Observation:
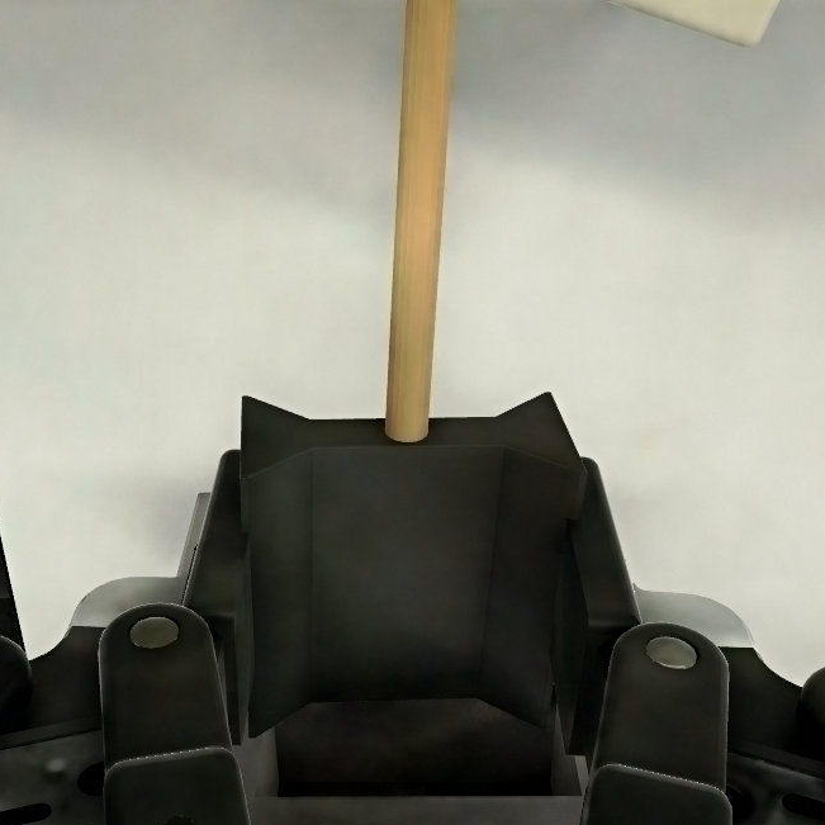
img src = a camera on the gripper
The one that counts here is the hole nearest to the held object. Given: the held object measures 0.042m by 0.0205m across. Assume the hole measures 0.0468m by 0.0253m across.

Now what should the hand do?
Tilt the held object's back end 3° left, pivoting on its leading end. Roll it 5° clockwise, as seen from its back end. Move the held object 3.6 mm right. Then guide it straight in.
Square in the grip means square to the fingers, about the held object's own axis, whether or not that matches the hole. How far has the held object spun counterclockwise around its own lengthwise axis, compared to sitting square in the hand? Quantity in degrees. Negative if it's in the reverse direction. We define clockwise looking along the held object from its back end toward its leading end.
6
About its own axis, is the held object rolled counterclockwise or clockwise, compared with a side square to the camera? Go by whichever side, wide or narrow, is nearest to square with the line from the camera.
Counterclockwise
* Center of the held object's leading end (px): [391, 685]
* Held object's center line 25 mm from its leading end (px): [399, 549]
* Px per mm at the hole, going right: 6.6
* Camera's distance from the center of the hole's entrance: 17.8 cm
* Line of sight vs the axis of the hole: 46°
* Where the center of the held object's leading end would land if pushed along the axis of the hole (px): [392, 733]
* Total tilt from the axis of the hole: 3°
